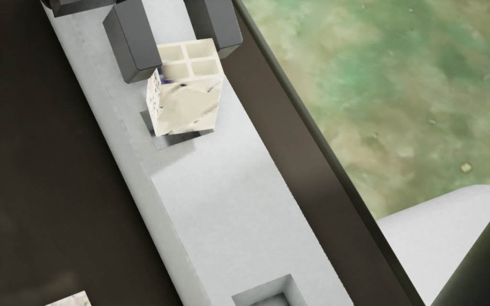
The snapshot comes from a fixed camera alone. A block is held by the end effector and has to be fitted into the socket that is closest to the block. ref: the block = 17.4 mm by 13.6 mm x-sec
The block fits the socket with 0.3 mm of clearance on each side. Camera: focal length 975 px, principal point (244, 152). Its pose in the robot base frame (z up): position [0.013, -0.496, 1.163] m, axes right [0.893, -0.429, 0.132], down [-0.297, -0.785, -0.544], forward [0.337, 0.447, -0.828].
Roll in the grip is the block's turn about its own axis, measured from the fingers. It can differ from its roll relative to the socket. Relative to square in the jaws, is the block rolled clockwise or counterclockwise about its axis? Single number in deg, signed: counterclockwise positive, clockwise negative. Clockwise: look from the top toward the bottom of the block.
-9

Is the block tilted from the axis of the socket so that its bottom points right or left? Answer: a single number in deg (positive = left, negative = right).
0

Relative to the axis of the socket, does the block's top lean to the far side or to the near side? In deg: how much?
1° to the far side

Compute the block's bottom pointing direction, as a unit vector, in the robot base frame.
[-0.01, -0.02, -1.00]

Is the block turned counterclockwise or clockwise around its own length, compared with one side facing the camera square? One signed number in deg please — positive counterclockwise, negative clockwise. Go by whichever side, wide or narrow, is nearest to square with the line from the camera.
+20

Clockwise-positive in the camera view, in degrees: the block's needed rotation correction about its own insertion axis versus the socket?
-10°

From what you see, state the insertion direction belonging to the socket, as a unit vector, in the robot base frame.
[0.00, 0.00, -1.00]

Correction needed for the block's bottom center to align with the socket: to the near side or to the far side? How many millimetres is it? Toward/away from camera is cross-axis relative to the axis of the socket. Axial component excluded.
1.4 mm to the far side

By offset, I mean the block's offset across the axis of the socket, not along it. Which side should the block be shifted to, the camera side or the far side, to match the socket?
The far side, 1.4 mm.

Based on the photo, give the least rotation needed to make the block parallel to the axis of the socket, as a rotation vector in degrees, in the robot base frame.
[1, -1, 0]

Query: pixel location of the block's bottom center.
(180, 113)

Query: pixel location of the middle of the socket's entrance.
(176, 122)

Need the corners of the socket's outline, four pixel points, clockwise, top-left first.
(139, 112), (194, 95), (214, 131), (158, 149)

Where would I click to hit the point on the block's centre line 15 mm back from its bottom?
(184, 81)

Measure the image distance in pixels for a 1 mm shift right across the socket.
3.4

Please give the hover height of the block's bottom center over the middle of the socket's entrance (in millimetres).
6.4

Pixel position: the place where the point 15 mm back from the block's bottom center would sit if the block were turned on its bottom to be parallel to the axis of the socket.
(184, 82)

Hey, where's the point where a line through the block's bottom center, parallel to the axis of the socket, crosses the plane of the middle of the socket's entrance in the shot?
(178, 126)

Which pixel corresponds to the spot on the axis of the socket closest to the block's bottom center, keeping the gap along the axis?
(178, 109)
